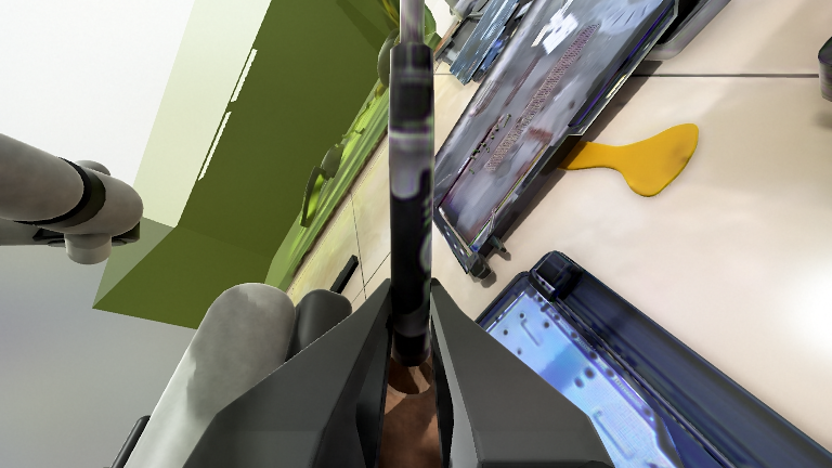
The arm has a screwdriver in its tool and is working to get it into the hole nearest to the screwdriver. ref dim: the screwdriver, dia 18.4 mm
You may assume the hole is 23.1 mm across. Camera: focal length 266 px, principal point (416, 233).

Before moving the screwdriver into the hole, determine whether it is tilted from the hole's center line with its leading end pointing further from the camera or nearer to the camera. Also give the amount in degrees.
9 degrees further
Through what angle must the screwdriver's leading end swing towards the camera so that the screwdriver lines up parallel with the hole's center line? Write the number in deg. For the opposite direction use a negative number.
+9
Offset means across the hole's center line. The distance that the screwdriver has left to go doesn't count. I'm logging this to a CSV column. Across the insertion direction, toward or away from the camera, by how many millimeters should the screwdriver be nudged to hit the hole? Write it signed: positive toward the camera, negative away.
3.7
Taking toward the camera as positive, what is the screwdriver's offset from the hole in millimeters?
-3.7 mm
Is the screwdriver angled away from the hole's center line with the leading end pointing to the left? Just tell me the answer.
no
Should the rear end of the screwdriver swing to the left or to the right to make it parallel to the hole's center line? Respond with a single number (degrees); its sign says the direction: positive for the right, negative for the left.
+8
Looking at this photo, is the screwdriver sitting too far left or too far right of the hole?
It's sitting too far left.
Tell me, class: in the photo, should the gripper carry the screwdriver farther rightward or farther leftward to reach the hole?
It should carry it farther rightward.
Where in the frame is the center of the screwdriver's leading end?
(410, 352)
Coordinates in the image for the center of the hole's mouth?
(408, 372)
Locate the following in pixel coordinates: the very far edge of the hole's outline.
(412, 354)
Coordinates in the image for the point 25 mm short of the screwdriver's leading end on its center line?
(410, 309)
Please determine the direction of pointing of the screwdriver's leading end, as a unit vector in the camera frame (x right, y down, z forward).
[-0.01, 0.91, 0.42]
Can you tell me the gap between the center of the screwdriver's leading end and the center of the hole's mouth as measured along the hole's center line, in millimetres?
8.2
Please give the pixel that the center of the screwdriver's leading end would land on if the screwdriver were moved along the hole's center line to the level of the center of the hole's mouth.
(408, 366)
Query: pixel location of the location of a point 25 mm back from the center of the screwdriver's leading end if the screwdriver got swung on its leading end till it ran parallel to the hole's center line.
(420, 305)
